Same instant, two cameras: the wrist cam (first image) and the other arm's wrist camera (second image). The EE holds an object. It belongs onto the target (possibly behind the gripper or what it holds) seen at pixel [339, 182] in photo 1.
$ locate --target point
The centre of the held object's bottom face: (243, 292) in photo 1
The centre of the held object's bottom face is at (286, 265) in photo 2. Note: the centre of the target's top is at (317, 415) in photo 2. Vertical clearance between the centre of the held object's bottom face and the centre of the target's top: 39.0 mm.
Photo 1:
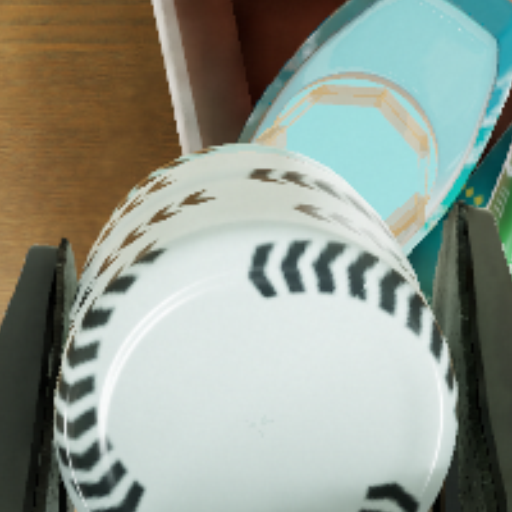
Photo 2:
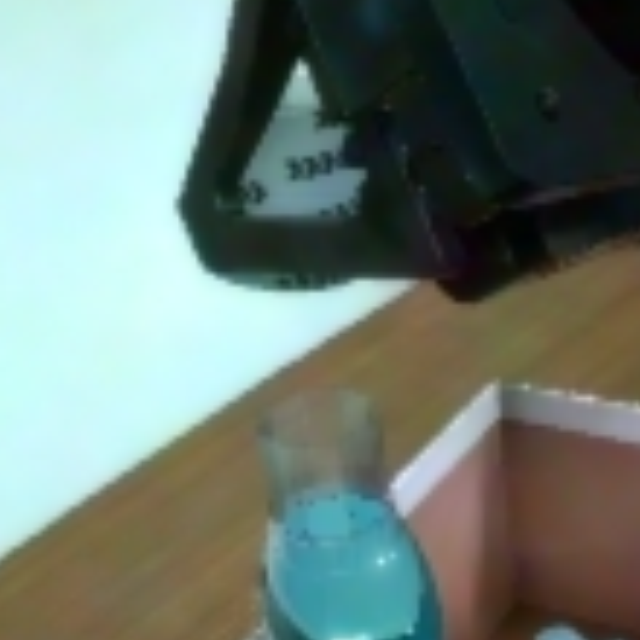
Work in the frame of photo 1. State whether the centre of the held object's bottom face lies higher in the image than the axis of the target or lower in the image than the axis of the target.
lower
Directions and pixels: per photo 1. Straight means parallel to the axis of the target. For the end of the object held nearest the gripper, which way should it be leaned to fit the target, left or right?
left
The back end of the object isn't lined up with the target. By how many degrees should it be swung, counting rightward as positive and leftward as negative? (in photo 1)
-12°
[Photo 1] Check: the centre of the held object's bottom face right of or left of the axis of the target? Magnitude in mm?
left, 7.2 mm
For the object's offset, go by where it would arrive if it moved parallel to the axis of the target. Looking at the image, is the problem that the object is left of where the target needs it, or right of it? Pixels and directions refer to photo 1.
It's left of it.
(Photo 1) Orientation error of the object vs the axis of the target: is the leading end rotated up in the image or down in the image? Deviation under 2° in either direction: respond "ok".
up
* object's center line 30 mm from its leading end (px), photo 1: (257, 406)
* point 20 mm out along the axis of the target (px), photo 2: (303, 331)
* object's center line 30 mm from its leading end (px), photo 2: (294, 110)
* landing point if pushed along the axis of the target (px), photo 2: (315, 439)
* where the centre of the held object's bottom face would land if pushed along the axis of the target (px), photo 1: (288, 226)
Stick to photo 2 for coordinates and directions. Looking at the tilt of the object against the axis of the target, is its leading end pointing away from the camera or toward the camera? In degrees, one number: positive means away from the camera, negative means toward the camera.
-5
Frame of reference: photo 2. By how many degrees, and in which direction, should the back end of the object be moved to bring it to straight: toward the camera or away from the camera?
5°, toward the camera
